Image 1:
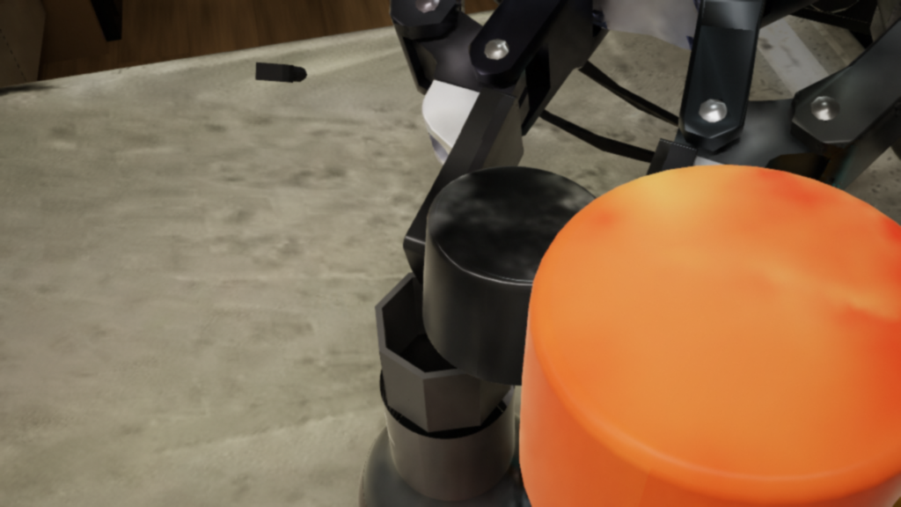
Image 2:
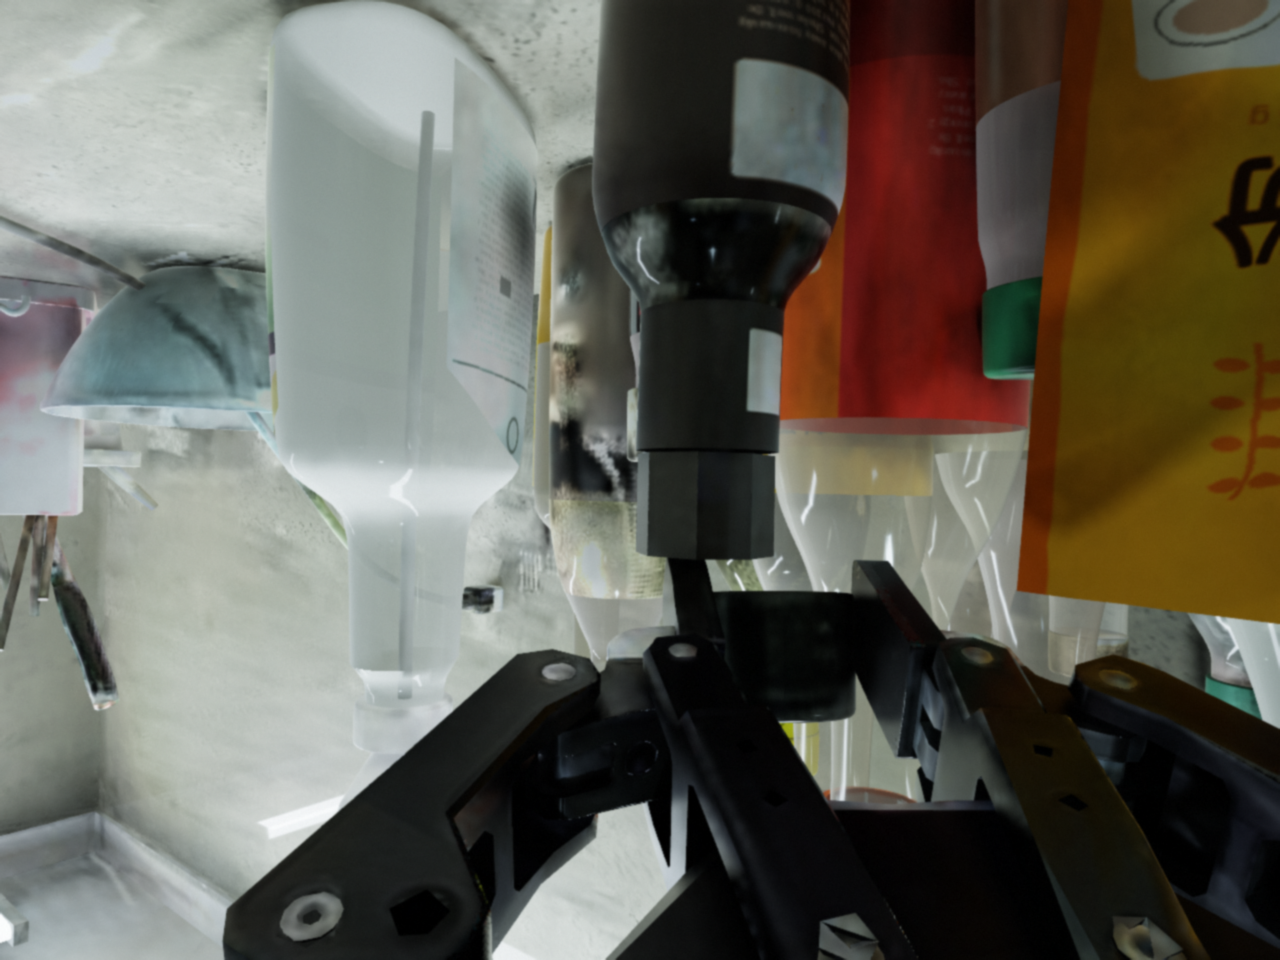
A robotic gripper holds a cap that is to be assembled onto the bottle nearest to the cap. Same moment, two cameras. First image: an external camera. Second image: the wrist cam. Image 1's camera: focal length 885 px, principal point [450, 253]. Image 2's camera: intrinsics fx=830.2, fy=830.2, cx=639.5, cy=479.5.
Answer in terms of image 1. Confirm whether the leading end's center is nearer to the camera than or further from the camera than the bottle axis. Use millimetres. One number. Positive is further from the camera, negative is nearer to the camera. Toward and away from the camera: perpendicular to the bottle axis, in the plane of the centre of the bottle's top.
-5.6
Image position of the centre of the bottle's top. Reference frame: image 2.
[703, 554]
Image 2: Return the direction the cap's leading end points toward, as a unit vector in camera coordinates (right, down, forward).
[0.00, -0.99, 0.17]
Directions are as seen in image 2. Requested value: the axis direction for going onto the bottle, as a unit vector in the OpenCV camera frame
[0.02, -1.00, 0.01]
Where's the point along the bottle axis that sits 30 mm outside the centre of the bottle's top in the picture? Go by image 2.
[700, 698]
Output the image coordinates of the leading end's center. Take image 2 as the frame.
[771, 593]
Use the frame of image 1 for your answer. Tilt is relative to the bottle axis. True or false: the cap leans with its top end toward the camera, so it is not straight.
False
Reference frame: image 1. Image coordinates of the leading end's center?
[509, 318]
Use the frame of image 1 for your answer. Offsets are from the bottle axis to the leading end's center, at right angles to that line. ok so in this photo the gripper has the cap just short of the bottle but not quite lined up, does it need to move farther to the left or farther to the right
farther to the left
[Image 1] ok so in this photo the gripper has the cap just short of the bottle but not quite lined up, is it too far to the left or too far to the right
too far to the right
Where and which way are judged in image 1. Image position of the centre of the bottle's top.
[442, 319]
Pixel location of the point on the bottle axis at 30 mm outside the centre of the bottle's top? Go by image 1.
[436, 218]
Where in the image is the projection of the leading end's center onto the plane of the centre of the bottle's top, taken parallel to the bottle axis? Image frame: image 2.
[772, 555]
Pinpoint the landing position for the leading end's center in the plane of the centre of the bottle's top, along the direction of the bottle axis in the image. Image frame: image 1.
[508, 341]
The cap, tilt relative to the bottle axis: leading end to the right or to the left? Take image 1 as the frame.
left
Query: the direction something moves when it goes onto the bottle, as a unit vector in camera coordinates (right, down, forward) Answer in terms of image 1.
[0.03, 0.65, 0.76]
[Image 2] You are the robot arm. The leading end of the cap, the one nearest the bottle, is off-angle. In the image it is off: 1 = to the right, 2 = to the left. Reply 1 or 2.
2
